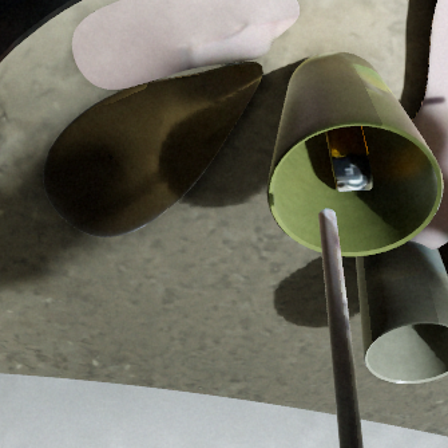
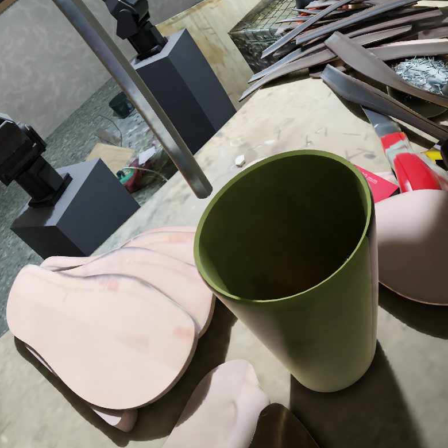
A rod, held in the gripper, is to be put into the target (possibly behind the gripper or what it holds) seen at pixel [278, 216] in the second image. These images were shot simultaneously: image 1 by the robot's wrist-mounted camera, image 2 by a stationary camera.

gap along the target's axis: 29 mm
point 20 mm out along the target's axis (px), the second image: (259,179)

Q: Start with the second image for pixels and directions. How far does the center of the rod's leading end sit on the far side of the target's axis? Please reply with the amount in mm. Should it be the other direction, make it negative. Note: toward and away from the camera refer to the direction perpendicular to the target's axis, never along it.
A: -3

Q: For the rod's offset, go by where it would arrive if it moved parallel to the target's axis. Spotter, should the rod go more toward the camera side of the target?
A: No
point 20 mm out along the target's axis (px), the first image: (361,223)
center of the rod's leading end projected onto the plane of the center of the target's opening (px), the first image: (322,173)
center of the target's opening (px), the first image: (356,195)
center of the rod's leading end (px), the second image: (205,193)
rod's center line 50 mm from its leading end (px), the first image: (338,314)
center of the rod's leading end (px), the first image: (326,213)
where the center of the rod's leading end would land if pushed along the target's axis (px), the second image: (238,245)
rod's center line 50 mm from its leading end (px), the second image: (120,68)

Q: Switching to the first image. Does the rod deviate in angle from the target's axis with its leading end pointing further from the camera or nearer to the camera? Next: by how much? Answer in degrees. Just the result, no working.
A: nearer, 1°

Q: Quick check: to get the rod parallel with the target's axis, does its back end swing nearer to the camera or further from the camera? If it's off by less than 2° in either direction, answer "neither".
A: neither
